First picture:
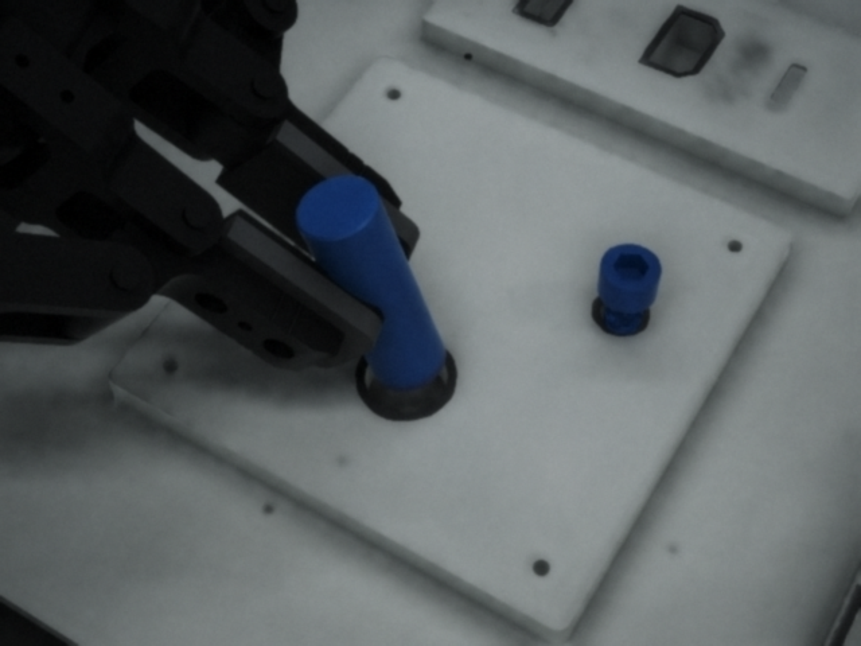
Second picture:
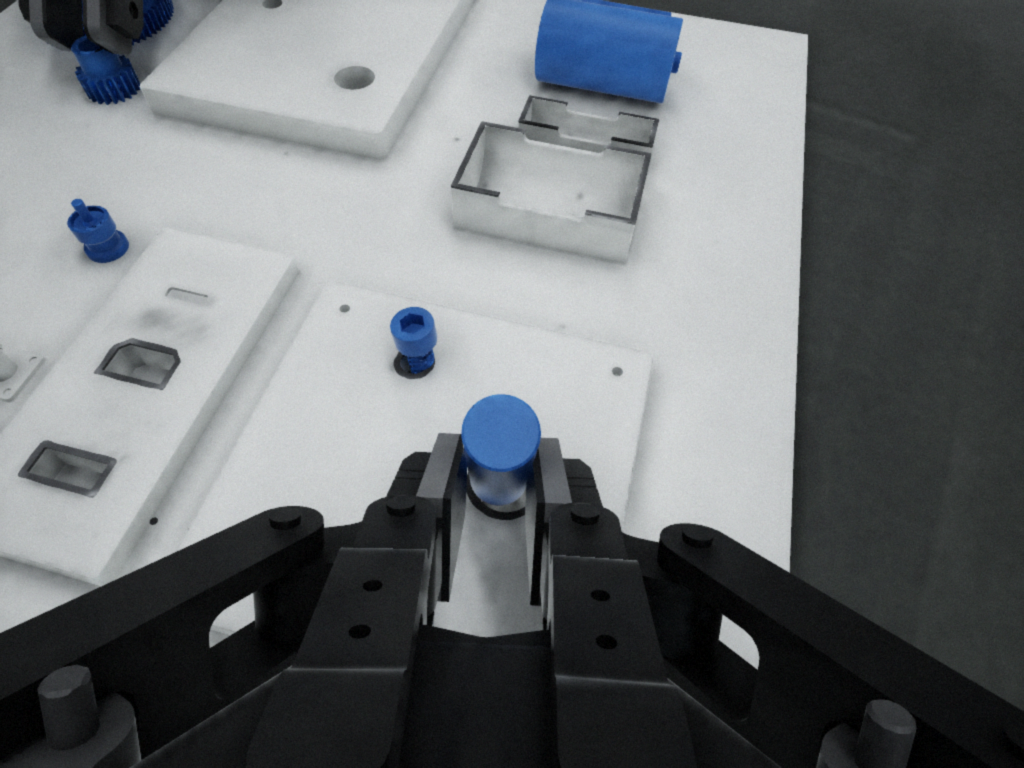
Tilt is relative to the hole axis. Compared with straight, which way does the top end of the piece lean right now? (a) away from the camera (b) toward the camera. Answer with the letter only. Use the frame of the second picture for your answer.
b

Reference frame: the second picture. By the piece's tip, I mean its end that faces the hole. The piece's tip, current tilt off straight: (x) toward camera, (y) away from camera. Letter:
y

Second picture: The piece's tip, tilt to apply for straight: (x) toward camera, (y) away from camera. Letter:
x

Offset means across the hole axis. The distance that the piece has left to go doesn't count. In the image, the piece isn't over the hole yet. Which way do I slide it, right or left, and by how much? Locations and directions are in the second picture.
Right, 2 mm

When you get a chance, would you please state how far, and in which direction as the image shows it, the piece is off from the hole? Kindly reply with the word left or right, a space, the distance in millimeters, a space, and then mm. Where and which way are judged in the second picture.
left 2 mm

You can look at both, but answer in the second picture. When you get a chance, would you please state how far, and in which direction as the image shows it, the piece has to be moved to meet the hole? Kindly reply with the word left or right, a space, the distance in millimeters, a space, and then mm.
right 2 mm
